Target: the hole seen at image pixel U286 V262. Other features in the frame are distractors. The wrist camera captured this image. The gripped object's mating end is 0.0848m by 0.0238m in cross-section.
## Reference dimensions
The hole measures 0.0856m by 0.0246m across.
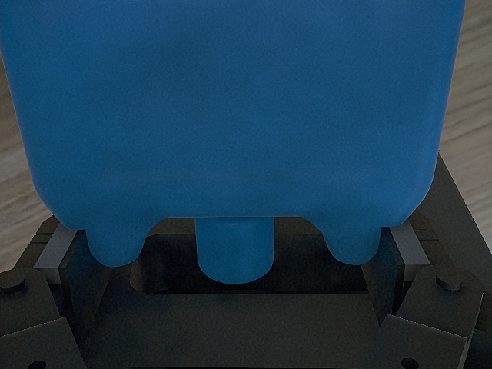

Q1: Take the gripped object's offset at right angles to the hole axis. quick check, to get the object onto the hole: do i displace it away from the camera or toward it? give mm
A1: away from the camera, 11 mm

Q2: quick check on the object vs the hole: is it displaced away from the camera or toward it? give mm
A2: toward the camera, 11 mm

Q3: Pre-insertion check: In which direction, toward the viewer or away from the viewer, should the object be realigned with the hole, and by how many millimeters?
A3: Away from the viewer, 11 mm

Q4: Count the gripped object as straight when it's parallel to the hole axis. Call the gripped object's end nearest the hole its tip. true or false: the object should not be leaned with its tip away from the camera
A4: false

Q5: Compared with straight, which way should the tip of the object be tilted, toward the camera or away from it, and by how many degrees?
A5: Away from the camera, 3°

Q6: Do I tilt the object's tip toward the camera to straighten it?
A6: No.

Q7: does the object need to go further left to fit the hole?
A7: no

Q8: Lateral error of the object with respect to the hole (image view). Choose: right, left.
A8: Left
